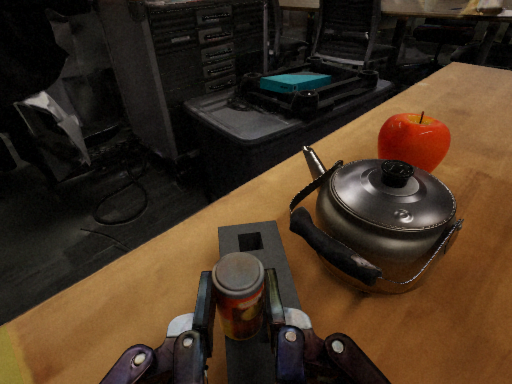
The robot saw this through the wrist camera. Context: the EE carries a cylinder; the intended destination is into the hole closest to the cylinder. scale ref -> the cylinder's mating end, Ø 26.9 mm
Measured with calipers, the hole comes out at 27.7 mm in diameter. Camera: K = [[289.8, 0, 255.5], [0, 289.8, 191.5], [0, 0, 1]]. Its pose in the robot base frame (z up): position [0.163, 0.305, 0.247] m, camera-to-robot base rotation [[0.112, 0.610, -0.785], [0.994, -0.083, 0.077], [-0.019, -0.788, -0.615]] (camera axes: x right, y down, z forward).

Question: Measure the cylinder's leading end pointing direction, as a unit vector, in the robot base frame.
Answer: [-0.02, -0.01, -1.00]
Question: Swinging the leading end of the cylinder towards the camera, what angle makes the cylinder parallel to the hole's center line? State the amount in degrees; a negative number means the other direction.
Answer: 1
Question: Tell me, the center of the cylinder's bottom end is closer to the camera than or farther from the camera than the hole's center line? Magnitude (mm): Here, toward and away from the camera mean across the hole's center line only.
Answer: Closer, 1 mm
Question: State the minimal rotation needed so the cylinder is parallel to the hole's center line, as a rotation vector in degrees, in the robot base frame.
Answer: [1, -1, 0]
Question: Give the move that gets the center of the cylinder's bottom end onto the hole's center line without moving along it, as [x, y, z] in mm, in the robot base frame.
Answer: [0.2, 14.8, 0.0]
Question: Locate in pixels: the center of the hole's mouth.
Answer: [264, 321]
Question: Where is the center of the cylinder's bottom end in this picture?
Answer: [241, 319]
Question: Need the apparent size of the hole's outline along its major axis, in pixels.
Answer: 44 px
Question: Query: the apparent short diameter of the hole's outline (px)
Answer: 41 px
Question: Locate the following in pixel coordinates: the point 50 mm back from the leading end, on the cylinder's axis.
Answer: [238, 270]
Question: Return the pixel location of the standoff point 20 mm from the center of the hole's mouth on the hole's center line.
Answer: [264, 304]
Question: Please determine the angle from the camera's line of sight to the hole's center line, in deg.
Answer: 28 deg
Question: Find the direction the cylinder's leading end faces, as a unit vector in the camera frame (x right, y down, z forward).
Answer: [0.00, 0.78, 0.63]
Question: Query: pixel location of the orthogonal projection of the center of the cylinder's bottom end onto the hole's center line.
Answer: [264, 316]
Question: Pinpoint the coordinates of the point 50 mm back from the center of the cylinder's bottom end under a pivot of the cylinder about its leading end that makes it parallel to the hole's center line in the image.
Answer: [236, 269]
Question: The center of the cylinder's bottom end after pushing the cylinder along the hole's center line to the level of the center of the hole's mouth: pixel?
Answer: [241, 323]
